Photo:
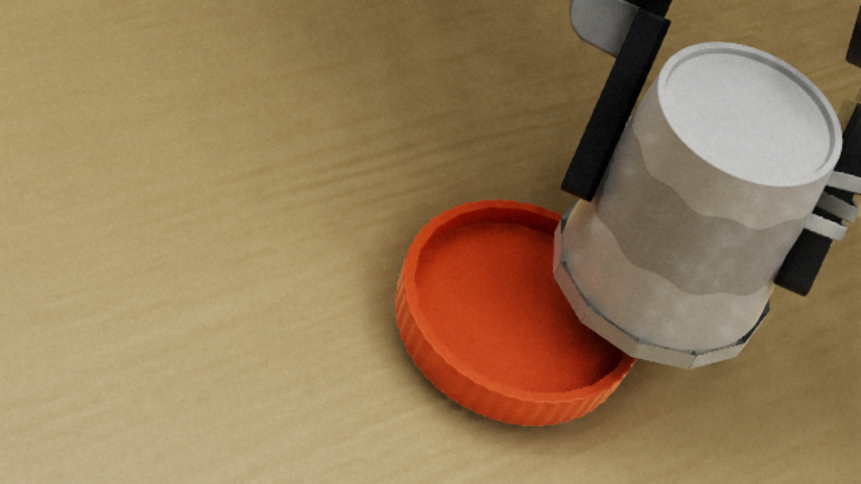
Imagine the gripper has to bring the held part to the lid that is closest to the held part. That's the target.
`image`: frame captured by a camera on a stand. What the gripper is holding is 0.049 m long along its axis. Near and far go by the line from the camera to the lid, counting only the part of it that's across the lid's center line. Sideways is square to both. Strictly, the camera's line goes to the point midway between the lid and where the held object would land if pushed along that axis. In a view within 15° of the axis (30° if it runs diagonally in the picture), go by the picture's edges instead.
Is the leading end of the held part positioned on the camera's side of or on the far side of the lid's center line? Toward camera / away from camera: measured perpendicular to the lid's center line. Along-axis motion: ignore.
Far side
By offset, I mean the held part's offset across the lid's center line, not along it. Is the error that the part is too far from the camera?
Yes
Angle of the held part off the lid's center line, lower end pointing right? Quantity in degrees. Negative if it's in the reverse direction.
1
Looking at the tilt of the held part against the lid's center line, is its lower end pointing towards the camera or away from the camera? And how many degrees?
Towards, 1 degree
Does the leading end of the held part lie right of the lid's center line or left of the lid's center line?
Right
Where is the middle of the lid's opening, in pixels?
x=525, y=297
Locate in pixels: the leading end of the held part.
x=657, y=277
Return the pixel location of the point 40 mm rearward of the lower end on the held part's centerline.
x=731, y=145
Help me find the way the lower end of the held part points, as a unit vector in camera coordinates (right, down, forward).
[-0.26, 0.63, 0.73]
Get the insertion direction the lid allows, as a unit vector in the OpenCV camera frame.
[-0.27, 0.61, 0.75]
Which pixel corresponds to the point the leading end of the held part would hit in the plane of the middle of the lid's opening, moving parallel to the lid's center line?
x=636, y=313
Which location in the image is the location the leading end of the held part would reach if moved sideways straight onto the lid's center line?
x=544, y=261
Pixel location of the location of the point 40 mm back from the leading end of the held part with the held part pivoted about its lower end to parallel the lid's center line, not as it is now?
x=733, y=150
